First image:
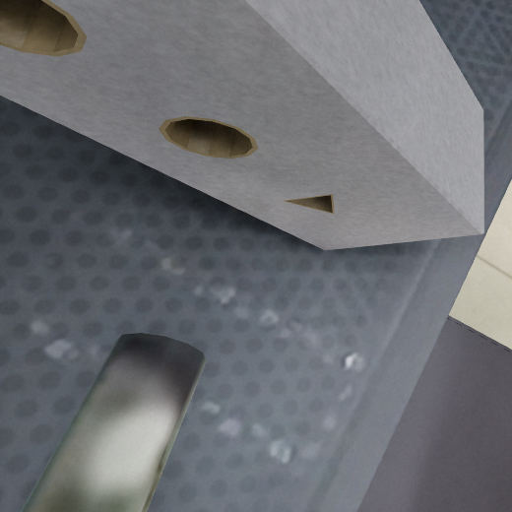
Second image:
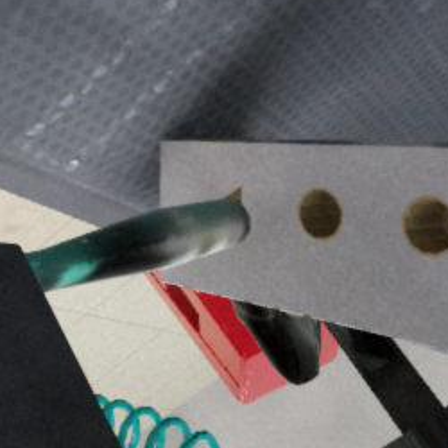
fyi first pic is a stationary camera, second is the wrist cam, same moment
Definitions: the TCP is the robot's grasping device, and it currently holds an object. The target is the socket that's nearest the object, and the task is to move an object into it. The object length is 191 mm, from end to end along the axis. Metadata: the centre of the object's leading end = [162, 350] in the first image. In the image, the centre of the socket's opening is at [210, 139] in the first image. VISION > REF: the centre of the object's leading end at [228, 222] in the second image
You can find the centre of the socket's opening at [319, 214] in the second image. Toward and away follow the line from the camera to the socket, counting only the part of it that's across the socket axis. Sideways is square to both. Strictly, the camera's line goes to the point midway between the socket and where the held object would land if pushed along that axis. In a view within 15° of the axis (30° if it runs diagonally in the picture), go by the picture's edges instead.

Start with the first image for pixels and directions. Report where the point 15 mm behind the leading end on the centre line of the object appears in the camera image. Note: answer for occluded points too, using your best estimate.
[102, 473]
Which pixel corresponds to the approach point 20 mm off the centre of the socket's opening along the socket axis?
[183, 263]
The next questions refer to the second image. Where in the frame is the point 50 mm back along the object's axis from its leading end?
[104, 251]
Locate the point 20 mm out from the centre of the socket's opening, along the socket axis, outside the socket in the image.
[264, 219]
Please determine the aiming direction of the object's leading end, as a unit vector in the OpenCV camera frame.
[0.63, -0.04, 0.77]
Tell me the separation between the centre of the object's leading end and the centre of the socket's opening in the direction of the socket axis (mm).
32.0 mm
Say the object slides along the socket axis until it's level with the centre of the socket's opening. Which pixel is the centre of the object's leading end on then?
[320, 213]
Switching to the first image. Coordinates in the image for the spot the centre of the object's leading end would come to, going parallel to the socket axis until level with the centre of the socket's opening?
[208, 138]
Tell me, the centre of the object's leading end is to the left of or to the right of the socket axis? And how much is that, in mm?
left, 0.3 mm
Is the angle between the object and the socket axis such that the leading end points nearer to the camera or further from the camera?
further
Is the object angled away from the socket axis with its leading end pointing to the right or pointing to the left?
right
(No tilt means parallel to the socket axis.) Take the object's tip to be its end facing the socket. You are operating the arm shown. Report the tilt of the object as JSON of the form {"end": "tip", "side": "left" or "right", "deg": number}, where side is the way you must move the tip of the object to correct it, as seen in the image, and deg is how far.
{"end": "tip", "side": "left", "deg": 13}
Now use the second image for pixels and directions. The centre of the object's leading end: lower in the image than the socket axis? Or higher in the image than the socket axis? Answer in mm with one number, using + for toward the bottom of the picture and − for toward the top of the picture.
-0.1
